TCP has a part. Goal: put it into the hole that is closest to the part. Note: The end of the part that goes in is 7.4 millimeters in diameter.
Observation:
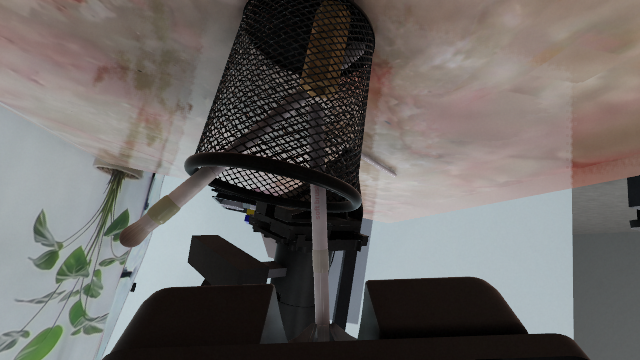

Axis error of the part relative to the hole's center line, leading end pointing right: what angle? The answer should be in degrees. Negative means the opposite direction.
-14
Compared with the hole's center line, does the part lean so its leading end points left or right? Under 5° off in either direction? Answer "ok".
Left
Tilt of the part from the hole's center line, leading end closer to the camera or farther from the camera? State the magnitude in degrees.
14° closer
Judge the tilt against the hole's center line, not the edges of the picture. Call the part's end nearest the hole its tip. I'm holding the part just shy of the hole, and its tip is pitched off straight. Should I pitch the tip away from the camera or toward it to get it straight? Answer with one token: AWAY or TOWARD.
AWAY
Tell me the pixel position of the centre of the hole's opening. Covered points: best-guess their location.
[317, 89]
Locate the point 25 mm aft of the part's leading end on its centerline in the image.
[317, 157]
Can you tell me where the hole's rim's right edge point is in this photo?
[326, 91]
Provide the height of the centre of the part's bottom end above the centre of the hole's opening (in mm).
8.9
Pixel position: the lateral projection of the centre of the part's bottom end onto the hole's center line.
[314, 105]
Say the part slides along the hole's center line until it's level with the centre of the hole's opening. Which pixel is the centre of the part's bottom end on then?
[318, 87]
